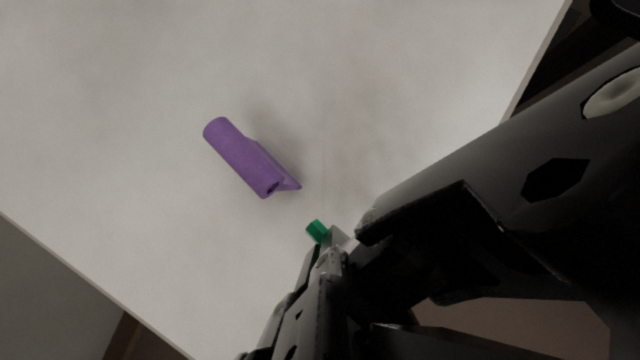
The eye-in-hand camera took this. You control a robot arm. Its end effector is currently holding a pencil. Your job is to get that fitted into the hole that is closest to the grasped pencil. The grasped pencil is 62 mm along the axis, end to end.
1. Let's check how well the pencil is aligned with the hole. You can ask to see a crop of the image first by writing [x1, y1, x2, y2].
[240, 160, 340, 260]
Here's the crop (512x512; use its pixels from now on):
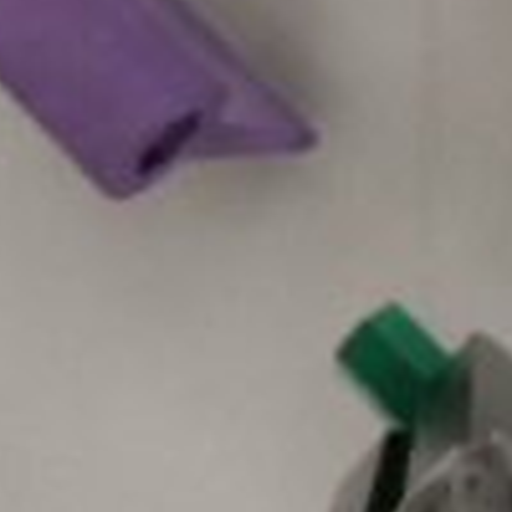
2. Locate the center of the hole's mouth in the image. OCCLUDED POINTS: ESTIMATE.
(169, 142)
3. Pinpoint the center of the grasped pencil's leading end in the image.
(362, 333)
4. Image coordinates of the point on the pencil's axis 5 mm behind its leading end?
(401, 373)
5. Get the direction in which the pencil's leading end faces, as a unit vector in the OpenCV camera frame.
[-0.69, -0.65, 0.31]
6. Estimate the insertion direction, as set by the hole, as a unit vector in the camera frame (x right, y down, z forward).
[-0.70, -0.69, 0.19]
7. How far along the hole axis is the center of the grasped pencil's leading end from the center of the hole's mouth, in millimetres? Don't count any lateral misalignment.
27.2 mm
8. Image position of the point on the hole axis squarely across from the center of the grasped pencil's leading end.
(364, 343)
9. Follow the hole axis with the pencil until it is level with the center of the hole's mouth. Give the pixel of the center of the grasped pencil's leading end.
(156, 121)
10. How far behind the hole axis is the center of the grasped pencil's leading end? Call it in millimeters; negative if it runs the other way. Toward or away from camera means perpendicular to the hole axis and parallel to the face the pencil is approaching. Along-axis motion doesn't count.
-8.0
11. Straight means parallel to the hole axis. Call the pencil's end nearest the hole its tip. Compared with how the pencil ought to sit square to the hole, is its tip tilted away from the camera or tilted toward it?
Away from the camera
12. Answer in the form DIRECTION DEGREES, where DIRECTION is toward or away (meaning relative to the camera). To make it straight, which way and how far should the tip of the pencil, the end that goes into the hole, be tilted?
toward 7
